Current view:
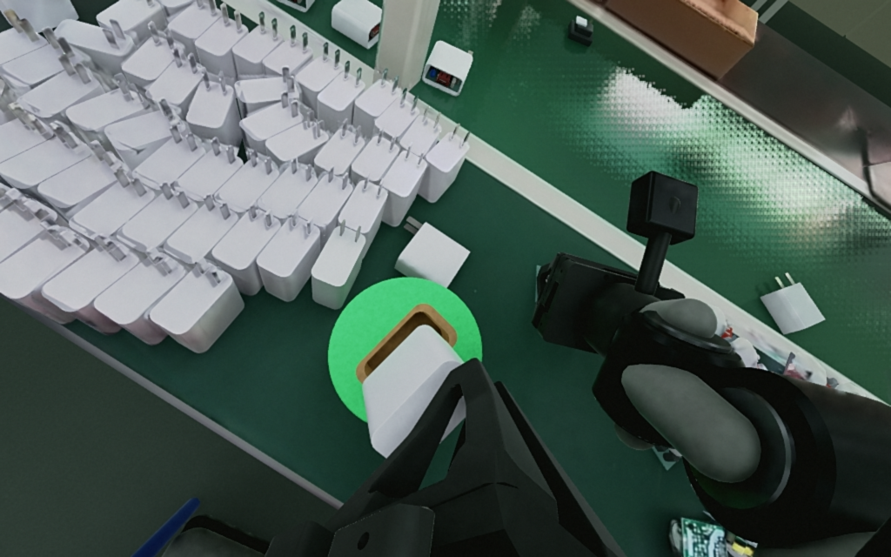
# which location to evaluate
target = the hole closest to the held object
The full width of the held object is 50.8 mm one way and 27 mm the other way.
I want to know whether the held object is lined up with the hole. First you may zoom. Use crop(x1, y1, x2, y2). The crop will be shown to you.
crop(300, 280, 470, 450)
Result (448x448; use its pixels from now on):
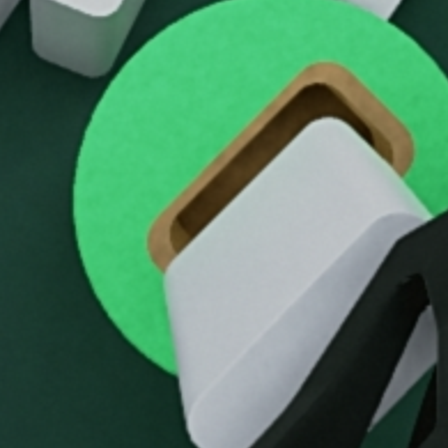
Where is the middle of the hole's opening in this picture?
(283, 195)
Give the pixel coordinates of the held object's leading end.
(284, 233)
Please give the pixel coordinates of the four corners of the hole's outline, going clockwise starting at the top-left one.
(318, 70), (405, 156), (248, 322), (156, 235)
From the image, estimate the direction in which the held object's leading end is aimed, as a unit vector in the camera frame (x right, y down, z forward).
[-0.27, -0.18, 0.94]
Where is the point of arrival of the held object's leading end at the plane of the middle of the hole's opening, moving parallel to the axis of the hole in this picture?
(276, 208)
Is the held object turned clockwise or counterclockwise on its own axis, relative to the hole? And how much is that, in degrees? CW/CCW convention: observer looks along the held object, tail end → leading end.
0°
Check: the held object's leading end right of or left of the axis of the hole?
Left
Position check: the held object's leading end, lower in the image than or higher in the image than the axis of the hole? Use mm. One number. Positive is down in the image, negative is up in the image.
3.0
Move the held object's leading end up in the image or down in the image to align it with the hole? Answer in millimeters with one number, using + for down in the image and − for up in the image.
-3.0
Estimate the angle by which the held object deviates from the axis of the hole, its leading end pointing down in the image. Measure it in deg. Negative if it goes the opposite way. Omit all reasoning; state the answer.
-12
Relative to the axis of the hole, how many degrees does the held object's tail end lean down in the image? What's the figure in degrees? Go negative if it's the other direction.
12
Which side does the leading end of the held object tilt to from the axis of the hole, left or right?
Left
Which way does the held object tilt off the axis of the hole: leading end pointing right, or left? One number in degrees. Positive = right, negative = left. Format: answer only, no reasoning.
-7
